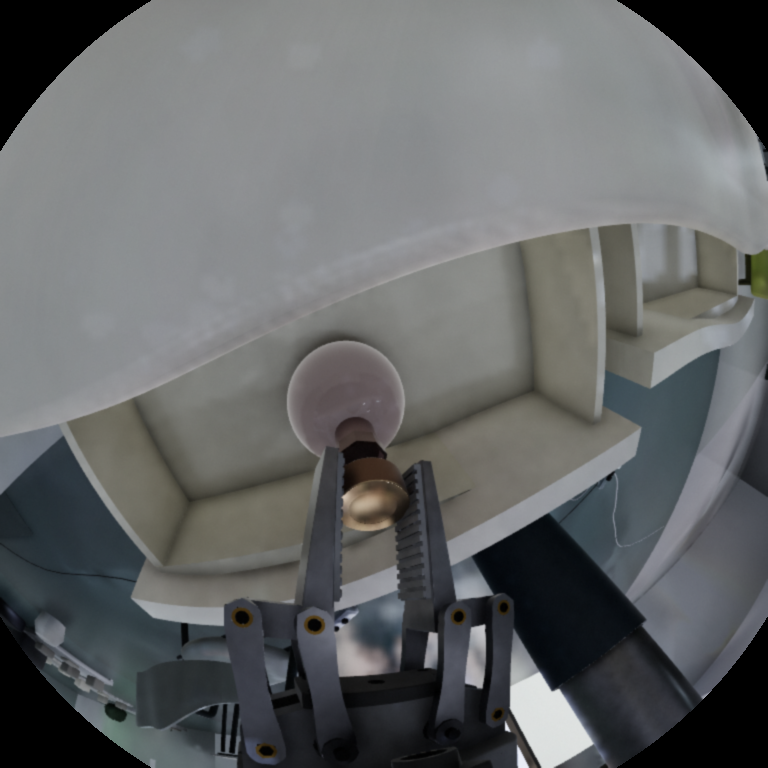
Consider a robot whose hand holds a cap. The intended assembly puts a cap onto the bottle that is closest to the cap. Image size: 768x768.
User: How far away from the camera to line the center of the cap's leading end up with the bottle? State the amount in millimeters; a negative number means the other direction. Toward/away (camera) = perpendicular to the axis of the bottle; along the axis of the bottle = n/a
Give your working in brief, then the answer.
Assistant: Leading end at (367, 483), bottle at (362, 461)
Gap along the axis ≈ 17.7 mm
Pushed straight on, it lands at (361, 461)
Its miss has a component of 1.0 px towards the camera
Scale that way ≈ 1.76 px/mm
Offset = 1.0 / 1.76 = 0.6 mm
So: +0.6

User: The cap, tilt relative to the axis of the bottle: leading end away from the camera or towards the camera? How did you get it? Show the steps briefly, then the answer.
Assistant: If it were straight, the cap would be seen about 38° from end-on
It's seen about 44° from end-on
Its rear end leans 44 - 38 = 6° away from the camera, so its leading end points towards the camera
So: towards

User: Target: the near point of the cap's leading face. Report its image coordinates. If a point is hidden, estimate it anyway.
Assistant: (360, 457)

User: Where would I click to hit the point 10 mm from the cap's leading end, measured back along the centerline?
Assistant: (371, 500)

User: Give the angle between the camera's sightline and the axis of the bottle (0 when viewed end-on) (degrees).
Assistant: 34

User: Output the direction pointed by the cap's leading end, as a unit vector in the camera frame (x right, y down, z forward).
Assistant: [-0.19, -0.42, 0.89]

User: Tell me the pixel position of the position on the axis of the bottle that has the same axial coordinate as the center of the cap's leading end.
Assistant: (369, 484)
